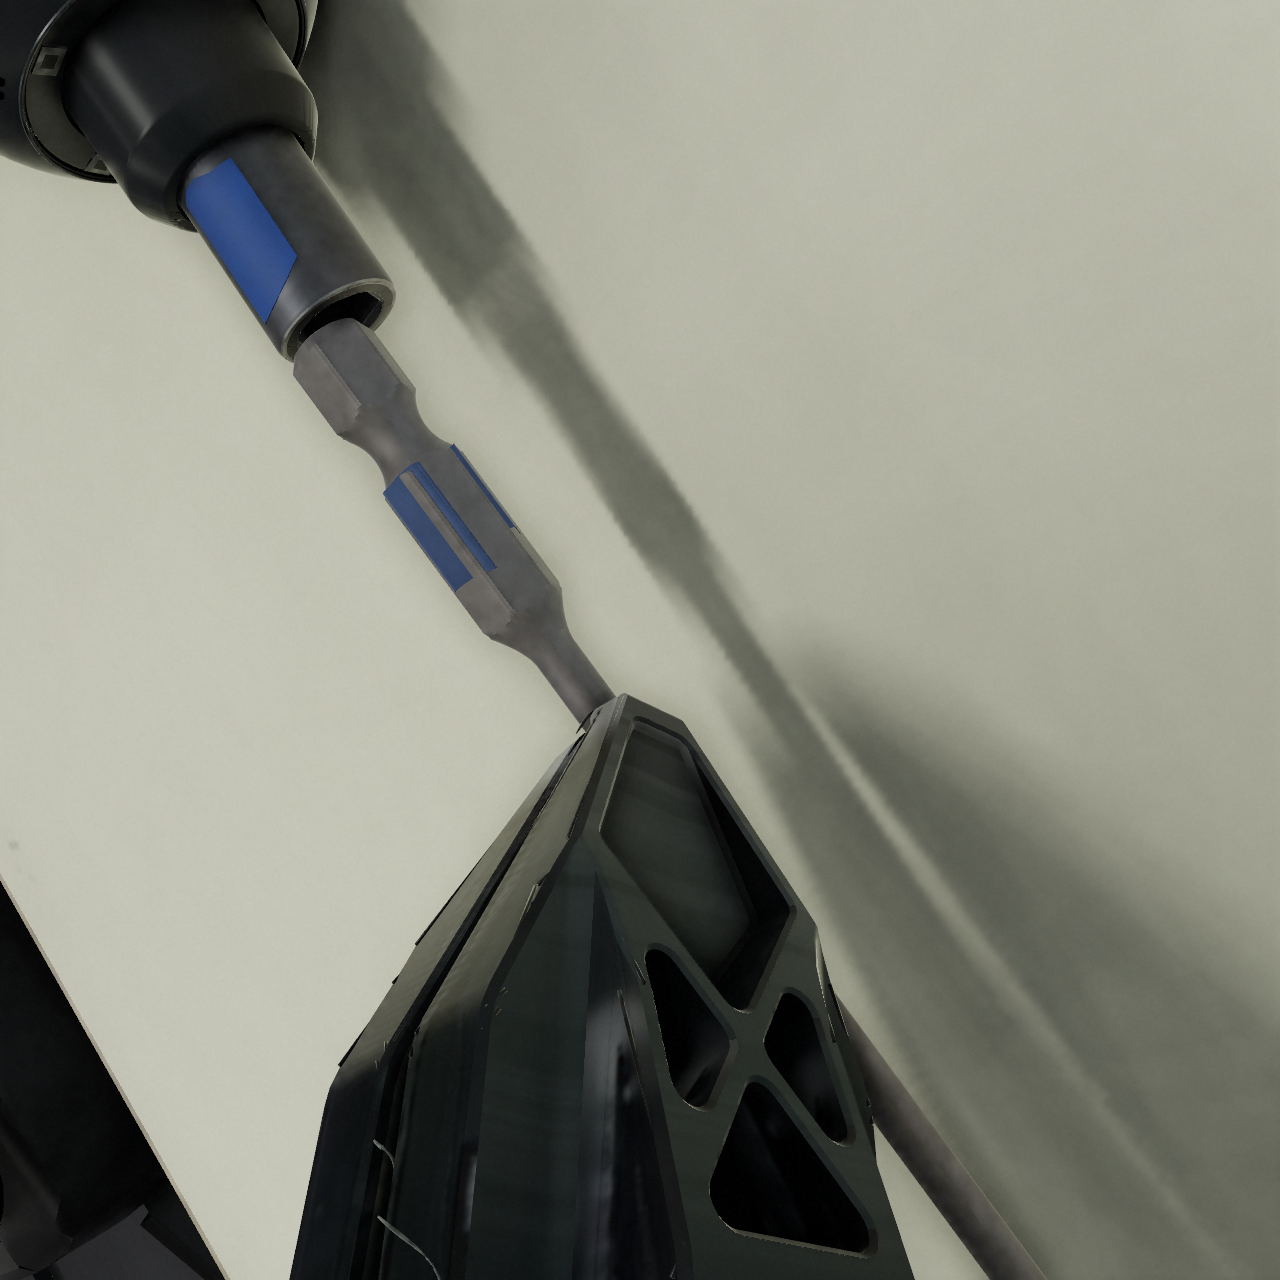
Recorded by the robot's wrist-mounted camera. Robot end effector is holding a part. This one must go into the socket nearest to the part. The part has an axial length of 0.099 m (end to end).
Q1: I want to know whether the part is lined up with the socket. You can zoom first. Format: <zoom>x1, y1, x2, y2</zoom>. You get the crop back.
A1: <zoom>160, 220, 680, 740</zoom>
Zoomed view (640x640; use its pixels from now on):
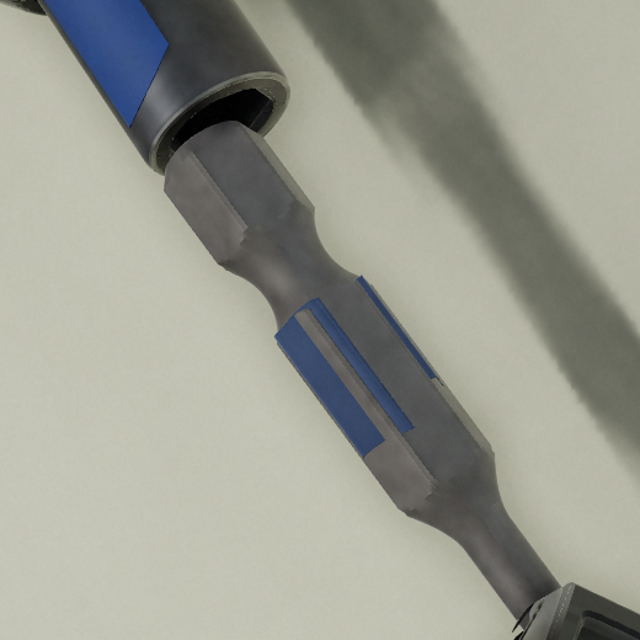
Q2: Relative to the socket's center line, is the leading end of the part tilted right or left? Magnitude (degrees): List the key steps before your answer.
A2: Leading end at x=202, y=148
30 mm back along its center line: x=493, y=541
If it were straight, that would be at x=474, y=552
The difference has a component of 21.7 px right
At about 16.63 px/mm, that's 21.7 / 16.63 = 1.3 mm
Its back end leans asin(1.3 / 30) = 2° that way, so its leading end points left
Final answer: Left, 2 deg
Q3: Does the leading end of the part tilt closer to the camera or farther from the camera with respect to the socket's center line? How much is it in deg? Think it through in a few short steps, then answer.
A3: Leading end at x=202, y=148
30 mm back along its center line: x=493, y=541
If it were straight, that would be at x=474, y=552
The difference has a component of 2.9 px farther from the camera
At about 1.75 px/mm, that's 2.9 / 1.75 = 1.7 mm
Its back end leans asin(1.7 / 30) = 3° that way, so its leading end points closer to the camera
Final answer: Closer, 3 deg
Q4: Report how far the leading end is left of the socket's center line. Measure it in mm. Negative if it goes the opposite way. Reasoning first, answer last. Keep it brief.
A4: Leading end at x=202, y=148, socket at x=223, y=127
Gap along the axis ≈ 1.1 mm
Pushed straight in, it lands at x=192, y=133
Its miss has a component of 28.5 px left
Scale that way ≈ 16.18 px/mm
Offset = 28.5 / 16.18 = 1.8 mm
Final answer: 1.8
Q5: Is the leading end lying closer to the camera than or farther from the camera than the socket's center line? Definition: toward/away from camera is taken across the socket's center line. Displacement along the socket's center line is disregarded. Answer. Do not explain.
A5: Closer
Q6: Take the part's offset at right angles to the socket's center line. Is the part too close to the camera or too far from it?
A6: Too close
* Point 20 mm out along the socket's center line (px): x=399, y=388
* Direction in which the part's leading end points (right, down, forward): [-0.60, -0.80, 0.02]
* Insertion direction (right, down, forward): [-0.56, -0.82, 0.08]
